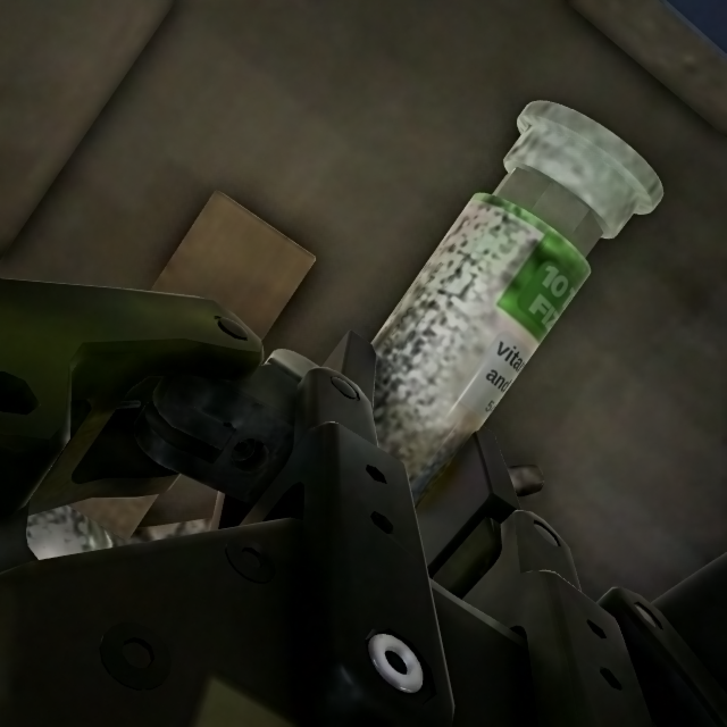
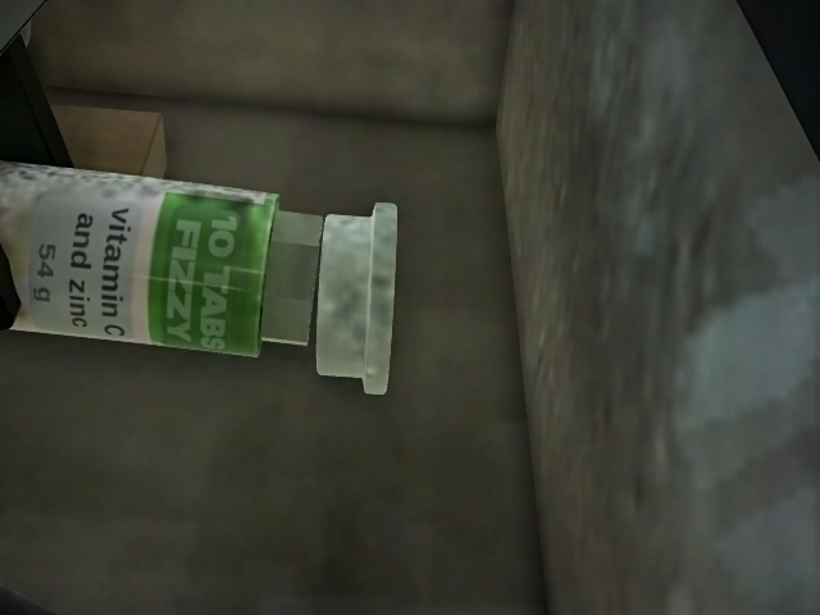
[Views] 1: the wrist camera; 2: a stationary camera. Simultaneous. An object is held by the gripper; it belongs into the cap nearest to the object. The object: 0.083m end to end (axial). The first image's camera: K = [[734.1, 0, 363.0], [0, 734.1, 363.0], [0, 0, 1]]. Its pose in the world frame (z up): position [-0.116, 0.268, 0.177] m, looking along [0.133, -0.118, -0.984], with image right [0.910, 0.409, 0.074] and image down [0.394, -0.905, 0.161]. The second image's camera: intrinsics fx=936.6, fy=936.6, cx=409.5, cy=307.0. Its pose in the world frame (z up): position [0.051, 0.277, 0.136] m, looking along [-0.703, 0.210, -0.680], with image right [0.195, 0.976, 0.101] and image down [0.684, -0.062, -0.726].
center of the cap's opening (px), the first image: (558, 199)
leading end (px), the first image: (553, 203)
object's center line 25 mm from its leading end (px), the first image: (483, 301)
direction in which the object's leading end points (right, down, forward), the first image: [0.58, -0.81, -0.04]
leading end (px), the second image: (315, 282)
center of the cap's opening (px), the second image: (323, 294)
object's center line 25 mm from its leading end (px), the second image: (172, 265)
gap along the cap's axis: 1.5 mm
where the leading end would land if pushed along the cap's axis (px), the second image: (323, 282)
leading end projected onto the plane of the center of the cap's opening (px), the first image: (558, 196)
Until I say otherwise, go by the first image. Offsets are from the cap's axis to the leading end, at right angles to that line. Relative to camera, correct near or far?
Far
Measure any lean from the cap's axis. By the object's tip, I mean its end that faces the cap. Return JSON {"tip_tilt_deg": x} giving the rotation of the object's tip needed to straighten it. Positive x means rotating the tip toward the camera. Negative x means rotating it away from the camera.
{"tip_tilt_deg": 5}
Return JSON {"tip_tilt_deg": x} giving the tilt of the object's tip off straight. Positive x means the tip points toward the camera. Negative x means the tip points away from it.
{"tip_tilt_deg": -5}
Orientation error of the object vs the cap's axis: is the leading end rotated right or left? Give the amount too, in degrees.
1° left
